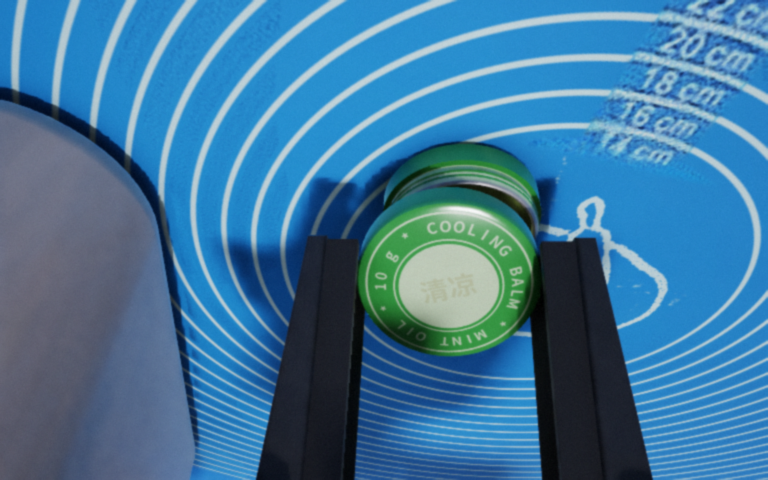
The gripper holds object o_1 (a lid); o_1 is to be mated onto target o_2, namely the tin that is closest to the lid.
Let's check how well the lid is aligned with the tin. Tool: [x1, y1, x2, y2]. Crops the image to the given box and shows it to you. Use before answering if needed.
[270, 110, 580, 420]
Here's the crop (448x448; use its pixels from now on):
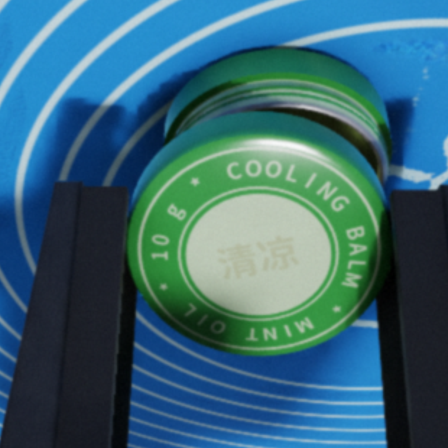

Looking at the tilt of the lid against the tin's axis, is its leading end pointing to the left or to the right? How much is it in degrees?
Left, 1 degree

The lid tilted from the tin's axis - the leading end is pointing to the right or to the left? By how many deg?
Left, 1 degree

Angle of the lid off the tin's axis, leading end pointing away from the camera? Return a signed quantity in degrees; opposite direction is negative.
20

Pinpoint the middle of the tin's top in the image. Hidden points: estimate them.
(276, 183)

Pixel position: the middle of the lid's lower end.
(256, 229)

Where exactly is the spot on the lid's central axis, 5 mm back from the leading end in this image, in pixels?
(257, 244)

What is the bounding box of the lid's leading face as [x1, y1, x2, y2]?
[129, 111, 387, 331]

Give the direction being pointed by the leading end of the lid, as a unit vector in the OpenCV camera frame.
[0.08, -0.47, 0.88]

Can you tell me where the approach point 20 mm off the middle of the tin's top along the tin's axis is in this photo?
(279, 270)

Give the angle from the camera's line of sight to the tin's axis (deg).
48 degrees

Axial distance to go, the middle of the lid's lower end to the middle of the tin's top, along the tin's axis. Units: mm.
10.9 mm

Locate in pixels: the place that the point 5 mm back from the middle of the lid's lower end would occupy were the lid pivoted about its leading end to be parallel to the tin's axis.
(256, 251)

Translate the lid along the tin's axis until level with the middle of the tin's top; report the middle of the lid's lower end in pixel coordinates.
(255, 184)

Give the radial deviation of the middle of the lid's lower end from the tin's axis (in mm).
3.8 mm
